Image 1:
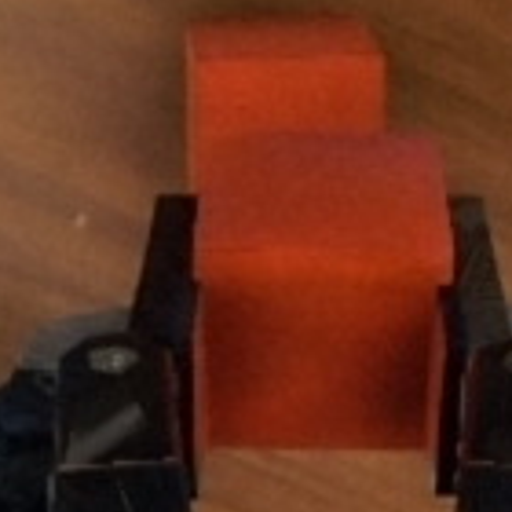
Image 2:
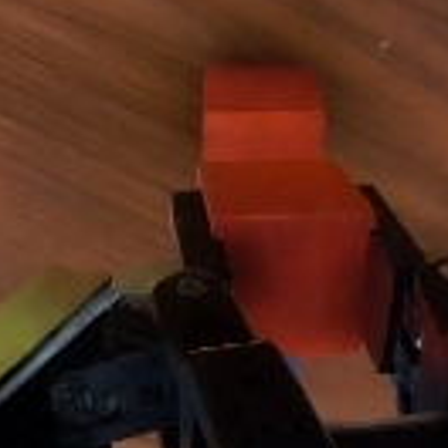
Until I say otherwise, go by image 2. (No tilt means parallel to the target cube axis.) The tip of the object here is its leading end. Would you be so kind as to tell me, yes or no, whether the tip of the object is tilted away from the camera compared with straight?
Yes
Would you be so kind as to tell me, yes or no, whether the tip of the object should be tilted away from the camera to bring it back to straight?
No
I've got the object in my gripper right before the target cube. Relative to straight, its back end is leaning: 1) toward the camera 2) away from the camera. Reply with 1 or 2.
1
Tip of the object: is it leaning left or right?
Left.
